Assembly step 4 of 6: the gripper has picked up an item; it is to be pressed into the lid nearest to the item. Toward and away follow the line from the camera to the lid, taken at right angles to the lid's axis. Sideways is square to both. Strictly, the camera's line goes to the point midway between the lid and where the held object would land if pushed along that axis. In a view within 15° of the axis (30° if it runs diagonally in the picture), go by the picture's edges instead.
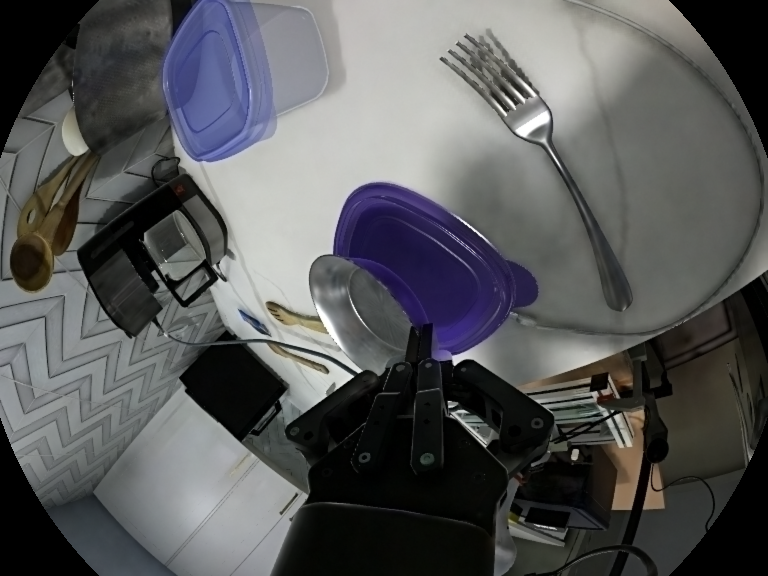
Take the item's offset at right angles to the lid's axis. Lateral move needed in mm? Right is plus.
2.0 mm

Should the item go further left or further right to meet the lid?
right

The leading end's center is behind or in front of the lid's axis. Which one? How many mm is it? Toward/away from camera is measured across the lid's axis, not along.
Behind, 6.1 mm

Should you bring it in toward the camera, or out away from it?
In toward the camera

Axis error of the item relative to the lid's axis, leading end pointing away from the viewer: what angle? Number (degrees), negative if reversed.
0

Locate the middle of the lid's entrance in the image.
[404, 289]

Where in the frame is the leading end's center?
[385, 310]

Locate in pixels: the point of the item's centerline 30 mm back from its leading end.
[359, 330]

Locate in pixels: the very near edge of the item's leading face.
[407, 282]

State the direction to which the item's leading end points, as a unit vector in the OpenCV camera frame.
[0.67, -0.49, 0.56]

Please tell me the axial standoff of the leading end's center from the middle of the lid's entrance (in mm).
26.1 mm

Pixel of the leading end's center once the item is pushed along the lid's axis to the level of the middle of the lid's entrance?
[400, 291]

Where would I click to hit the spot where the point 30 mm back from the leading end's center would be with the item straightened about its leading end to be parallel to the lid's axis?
[365, 335]
